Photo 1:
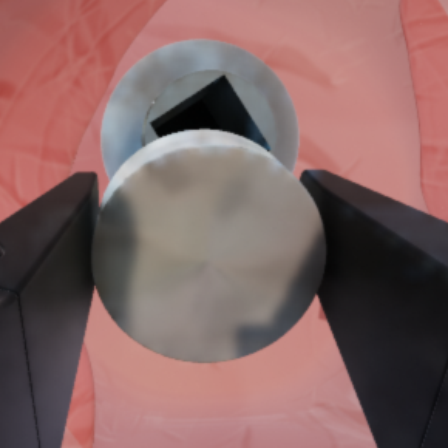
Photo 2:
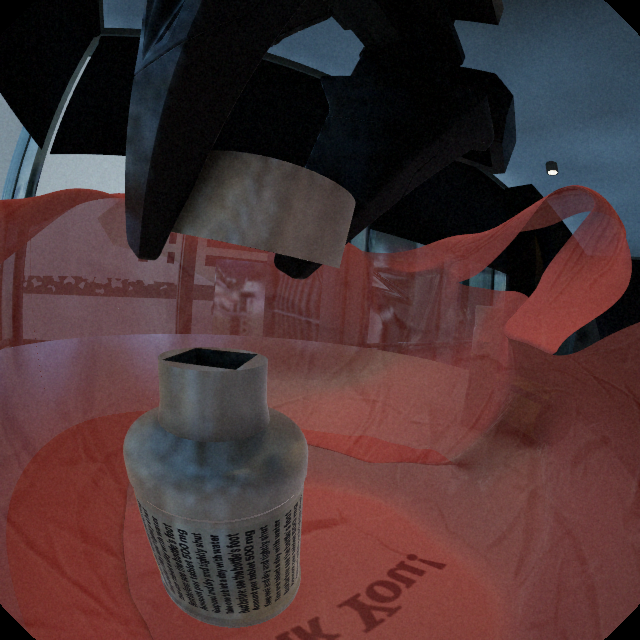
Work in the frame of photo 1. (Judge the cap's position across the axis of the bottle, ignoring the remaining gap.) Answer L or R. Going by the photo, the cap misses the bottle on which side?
L
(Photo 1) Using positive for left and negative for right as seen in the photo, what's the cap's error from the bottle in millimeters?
+4.9 mm
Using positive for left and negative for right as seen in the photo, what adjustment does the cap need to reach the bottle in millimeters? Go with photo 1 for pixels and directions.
-4.9 mm
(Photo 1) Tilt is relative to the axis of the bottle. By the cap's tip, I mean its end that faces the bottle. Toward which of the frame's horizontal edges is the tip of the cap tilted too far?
Toward the top edge
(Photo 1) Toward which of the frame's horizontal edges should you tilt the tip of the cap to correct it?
Toward the bottom edge
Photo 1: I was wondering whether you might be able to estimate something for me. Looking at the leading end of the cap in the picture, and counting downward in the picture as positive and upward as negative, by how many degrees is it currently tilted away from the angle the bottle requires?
-12.2°
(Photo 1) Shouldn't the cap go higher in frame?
Yes
